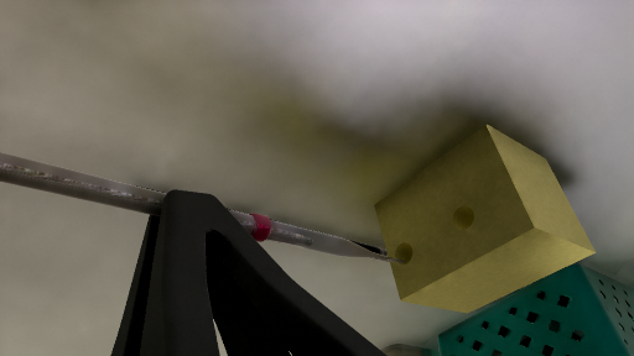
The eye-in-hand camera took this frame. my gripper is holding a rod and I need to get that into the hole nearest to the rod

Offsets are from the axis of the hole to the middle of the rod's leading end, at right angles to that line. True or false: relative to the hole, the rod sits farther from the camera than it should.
False

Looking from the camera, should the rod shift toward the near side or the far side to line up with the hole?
Far side

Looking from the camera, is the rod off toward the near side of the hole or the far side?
Near side

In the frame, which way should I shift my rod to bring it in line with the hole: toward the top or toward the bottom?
top

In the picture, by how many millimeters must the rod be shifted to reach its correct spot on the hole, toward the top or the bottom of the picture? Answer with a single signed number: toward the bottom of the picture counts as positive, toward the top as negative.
-3.2 mm
